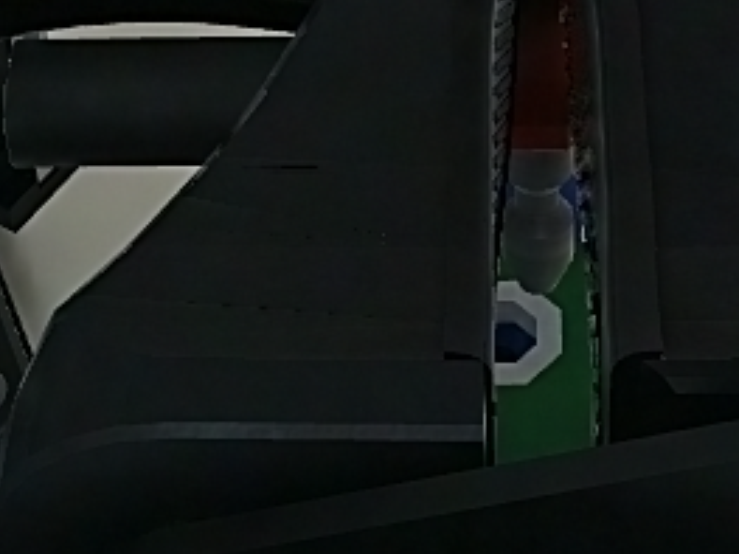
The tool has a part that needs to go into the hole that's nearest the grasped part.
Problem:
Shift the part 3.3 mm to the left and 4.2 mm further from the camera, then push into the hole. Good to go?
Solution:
No. Tilt the part's tail end 9° nearer to the camera, pivoting on its leading end. Then make that move, and push it straight in.
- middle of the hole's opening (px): (499, 332)
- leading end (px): (537, 283)
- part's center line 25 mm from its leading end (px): (537, 42)
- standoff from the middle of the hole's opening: 12.2 mm
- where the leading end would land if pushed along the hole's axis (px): (537, 372)
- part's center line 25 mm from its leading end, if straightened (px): (537, 78)
